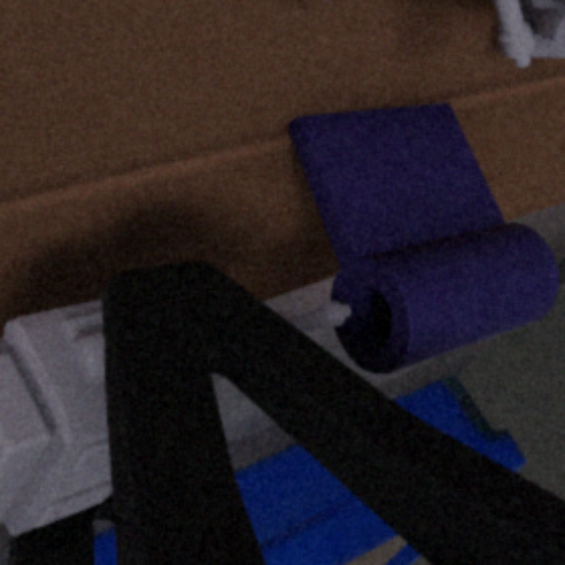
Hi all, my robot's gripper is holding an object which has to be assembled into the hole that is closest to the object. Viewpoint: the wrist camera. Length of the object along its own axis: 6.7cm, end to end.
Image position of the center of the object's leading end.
[346, 310]

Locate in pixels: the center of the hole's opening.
[368, 316]

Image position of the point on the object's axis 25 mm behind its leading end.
[228, 344]

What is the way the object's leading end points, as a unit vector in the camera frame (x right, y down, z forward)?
[0.66, -0.14, 0.74]

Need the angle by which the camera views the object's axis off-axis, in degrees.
46

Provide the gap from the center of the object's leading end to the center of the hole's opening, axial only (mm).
2.0

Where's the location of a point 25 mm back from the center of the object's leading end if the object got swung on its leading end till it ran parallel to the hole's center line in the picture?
[220, 345]

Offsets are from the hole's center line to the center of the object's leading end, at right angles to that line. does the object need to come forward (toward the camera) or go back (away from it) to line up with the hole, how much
forward, 2.7 mm

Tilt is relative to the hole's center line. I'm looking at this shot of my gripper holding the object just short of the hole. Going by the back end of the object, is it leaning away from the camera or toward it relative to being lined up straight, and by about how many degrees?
Toward the camera, 5°

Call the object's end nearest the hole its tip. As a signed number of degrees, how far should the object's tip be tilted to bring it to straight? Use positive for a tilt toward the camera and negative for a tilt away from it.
+5°

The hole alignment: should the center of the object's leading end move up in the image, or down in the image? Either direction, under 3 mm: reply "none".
none

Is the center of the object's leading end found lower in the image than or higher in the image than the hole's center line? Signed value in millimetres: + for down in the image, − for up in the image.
-2.0
